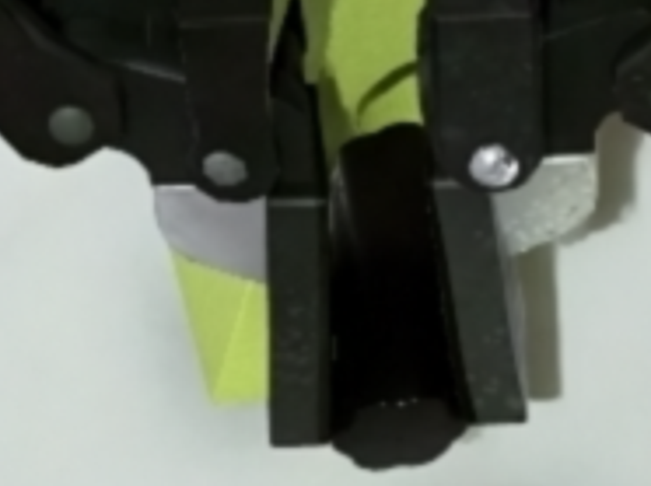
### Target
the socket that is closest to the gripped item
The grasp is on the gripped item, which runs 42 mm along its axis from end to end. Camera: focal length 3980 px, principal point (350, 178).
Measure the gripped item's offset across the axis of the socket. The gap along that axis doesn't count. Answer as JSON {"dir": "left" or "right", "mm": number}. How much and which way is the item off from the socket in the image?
{"dir": "left", "mm": 5.7}

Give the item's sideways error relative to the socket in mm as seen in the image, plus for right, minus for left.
-5.7 mm

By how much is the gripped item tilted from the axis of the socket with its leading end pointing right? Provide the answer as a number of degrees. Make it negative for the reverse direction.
12

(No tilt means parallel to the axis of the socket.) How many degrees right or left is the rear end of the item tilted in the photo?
12° left.
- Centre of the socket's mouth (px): (427, 103)
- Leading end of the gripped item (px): (395, 152)
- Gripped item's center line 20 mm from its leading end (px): (400, 287)
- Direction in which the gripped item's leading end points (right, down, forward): [-0.03, -0.81, 0.59]
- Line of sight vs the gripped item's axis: 54°
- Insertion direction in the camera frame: [-0.24, -0.78, 0.58]
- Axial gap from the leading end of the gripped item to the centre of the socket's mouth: 5.8 mm
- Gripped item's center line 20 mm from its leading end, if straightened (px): (436, 282)
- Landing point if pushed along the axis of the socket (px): (383, 116)
